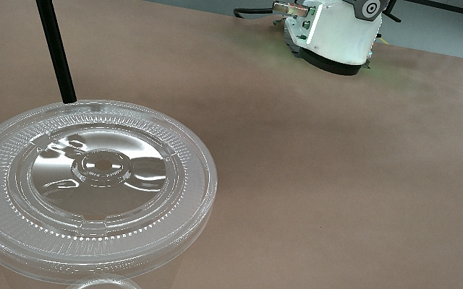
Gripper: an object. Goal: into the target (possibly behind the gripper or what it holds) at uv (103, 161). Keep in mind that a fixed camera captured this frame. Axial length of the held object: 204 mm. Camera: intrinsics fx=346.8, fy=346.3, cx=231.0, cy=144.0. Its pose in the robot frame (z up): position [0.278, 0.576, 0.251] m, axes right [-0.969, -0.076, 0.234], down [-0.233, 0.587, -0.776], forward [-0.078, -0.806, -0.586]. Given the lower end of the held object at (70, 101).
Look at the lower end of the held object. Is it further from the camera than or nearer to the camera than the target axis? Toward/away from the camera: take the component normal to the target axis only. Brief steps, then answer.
Leading end at (70, 101), target at (103, 161)
Gap along the axis ≈ 13.3 mm
Pushed straight in, it lands at (71, 125)
Its miss has a component of 35.7 px further from the camera
Scale that way ≈ 1.4 px/mm
Offset = 35.7 / 1.4 = 25.5 mm
Answer: Further
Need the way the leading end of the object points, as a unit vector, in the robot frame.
[-0.31, 0.21, -0.93]
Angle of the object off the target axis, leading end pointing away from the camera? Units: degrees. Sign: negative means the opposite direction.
-19
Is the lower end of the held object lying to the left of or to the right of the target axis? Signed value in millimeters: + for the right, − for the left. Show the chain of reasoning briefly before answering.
Leading end at (70, 101), target at (103, 161)
Gap along the axis ≈ 13.3 mm
Pushed straight in, it lands at (71, 125)
Its miss has a component of 31.6 px to the left
Scale that way ≈ 2.42 px/mm
Offset = 31.6 / 2.42 = 13.1 mm
Answer: -13.1
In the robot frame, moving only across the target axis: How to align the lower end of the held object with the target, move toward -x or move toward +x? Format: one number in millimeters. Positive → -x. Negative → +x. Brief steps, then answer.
Move to the right ≈ 13.1 mm, along [-0.92, -0.39, 0.00]
Move further from the camera ≈ -25.5 mm, along [0.39, -0.92, 0.00]
x: 13.1 × -0.92 + -25.5 × 0.39 = -22.0 mm
Answer: 22.0
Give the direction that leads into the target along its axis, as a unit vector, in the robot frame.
[0.00, 0.00, -1.00]
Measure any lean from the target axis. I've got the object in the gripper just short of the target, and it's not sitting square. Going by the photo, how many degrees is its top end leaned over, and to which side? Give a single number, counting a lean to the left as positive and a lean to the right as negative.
12°
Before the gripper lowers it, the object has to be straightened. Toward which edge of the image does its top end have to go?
Right
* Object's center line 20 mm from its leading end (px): (58, 56)
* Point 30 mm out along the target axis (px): (104, 102)
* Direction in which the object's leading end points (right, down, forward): [0.06, 0.91, 0.40]
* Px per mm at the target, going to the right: 2.5
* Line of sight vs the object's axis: 77°
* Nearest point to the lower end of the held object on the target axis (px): (104, 137)
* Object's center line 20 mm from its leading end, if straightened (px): (68, 60)
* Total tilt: 22°
